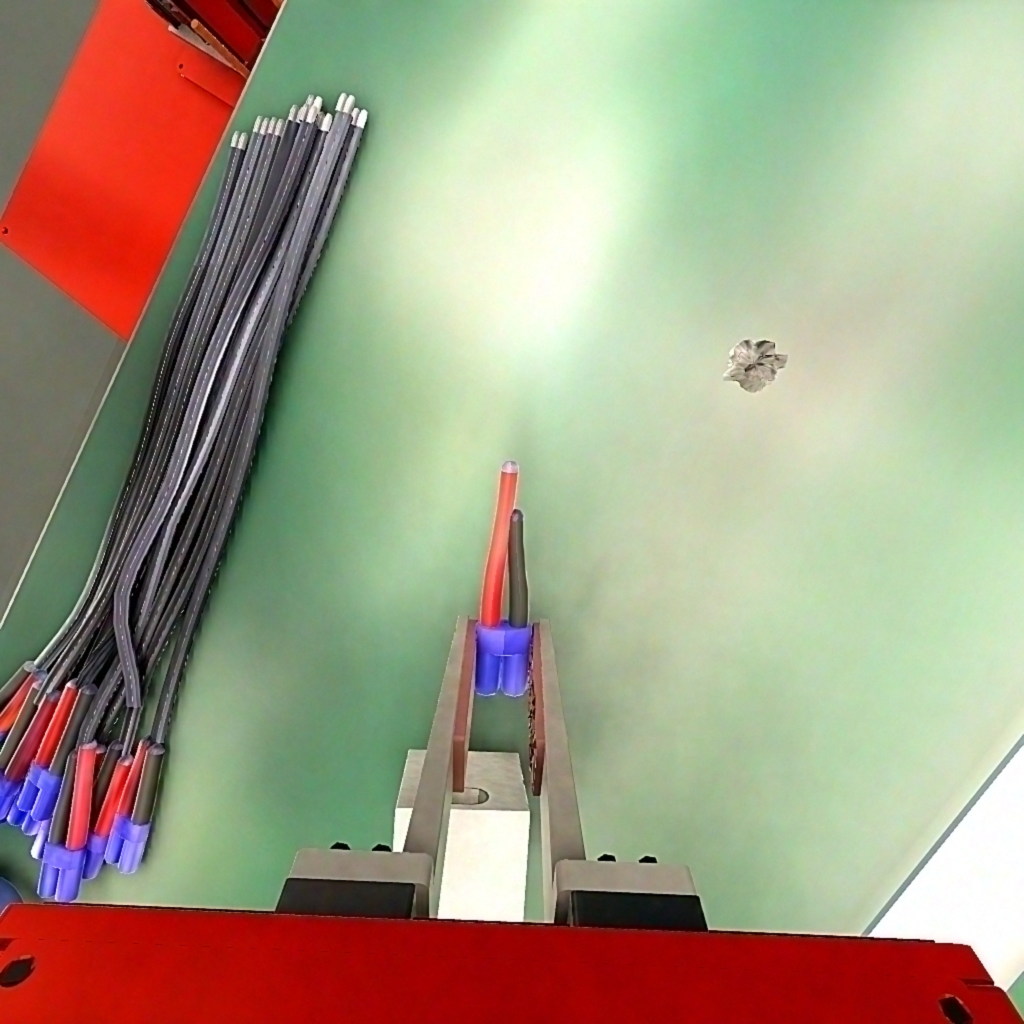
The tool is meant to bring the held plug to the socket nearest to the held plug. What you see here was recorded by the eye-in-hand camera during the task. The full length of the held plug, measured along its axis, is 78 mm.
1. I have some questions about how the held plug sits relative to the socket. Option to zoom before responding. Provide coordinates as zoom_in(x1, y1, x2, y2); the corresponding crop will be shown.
zoom_in(290, 410, 740, 860)
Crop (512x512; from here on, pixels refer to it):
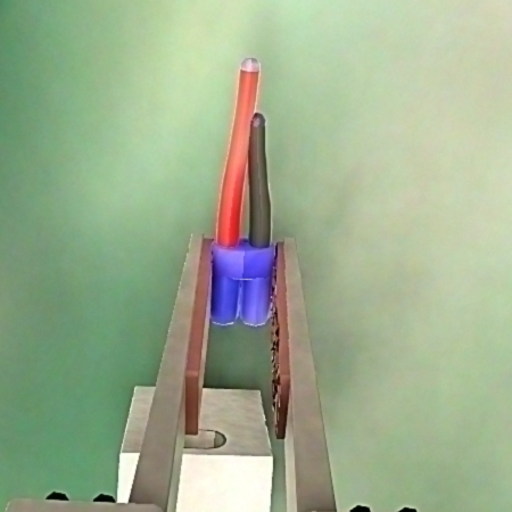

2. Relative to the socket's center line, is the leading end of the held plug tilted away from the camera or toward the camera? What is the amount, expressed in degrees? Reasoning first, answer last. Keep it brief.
If it were straight, the held plug would be seen about 73° from end-on
It's seen about 57° from end-on
Its rear end leans 73 - 57 = 16° toward the camera, so its leading end points away from the camera
So: 16° away

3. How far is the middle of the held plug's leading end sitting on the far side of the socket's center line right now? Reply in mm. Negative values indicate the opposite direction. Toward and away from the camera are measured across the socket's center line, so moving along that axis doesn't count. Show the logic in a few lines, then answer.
Leading end at (238, 317), socket at (189, 438)
Gap along the axis ≈ 34.5 mm
Pushed straight in, it lands at (231, 433)
Its miss has a component of 6.8 px away from the camera
Scale that way ≈ 1.65 px/mm
Offset = 6.8 / 1.65 = 4.1 mm
So: 4.1
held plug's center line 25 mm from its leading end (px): (243, 241)
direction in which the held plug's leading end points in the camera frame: [-0.06, 0.95, 0.29]
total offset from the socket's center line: 12.8 mm
